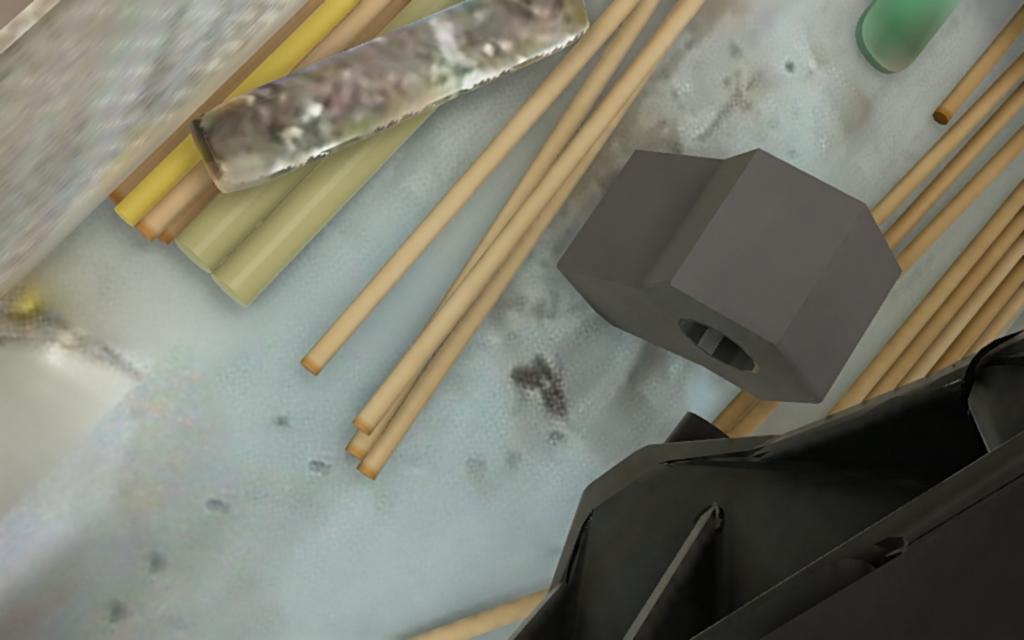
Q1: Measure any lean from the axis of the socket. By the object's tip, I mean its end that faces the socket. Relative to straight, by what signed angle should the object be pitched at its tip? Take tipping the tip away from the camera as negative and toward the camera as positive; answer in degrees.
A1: -4°

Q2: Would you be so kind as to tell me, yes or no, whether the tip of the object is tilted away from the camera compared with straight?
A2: No

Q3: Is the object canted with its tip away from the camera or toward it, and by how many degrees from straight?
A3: Tip toward the camera, 4°

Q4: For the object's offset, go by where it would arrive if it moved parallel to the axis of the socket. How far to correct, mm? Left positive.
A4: 6.6 mm

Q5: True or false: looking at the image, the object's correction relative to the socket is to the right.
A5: False

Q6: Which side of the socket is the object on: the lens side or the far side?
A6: the lens side

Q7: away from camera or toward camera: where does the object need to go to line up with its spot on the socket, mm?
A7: away from camera, 8.6 mm

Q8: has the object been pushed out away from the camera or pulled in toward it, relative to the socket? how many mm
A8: pulled in toward the camera, 8.6 mm

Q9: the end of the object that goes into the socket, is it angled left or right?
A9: right

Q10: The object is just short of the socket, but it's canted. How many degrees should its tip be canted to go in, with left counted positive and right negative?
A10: +5°
